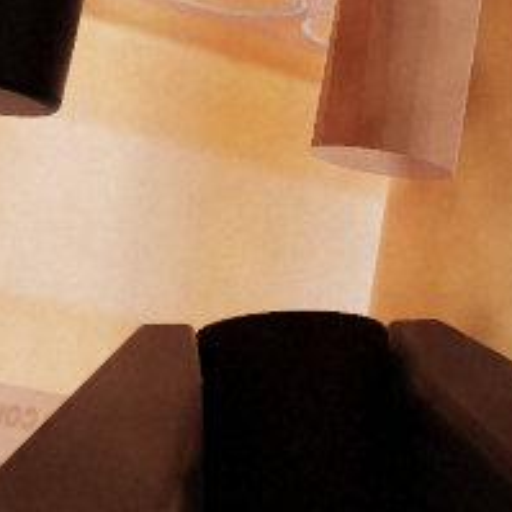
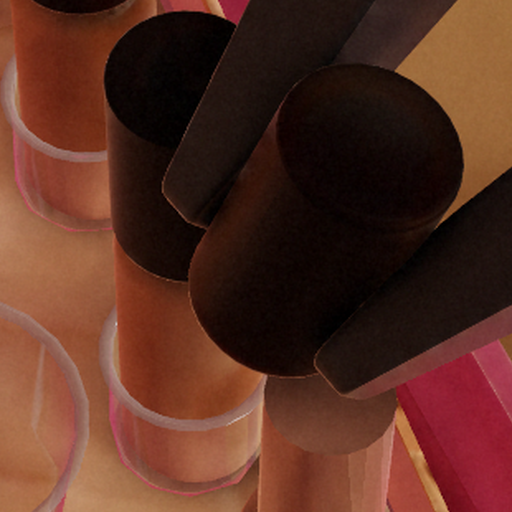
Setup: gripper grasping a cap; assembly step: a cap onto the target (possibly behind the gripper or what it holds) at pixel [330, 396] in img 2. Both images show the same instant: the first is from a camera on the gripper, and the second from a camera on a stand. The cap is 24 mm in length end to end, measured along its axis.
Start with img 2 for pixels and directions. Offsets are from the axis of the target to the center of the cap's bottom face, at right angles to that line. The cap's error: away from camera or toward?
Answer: Away from the camera.

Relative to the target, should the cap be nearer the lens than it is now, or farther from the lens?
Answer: Nearer

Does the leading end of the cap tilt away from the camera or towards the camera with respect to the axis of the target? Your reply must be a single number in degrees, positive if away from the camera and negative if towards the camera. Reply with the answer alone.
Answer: 0

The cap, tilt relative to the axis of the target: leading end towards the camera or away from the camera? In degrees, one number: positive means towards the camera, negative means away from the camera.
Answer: 0

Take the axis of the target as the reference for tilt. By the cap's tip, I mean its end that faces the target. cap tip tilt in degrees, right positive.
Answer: -16

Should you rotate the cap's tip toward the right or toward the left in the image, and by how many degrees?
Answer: Toward the right, 16°
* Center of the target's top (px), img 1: (380, 163)
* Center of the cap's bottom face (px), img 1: (290, 330)
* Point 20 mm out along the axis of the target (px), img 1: (336, 435)
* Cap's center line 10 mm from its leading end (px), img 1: (297, 468)
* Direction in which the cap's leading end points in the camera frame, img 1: [-0.02, -0.92, 0.40]
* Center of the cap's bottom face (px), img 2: (273, 298)
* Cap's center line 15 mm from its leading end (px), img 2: (333, 204)
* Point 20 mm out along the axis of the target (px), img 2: (340, 268)
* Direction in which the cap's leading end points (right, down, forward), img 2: [-0.23, 0.56, 0.79]
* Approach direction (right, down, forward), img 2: [0.05, 0.61, 0.79]
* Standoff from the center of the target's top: 13.2 mm
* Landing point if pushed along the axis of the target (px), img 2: (269, 382)
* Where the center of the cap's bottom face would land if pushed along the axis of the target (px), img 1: (319, 158)
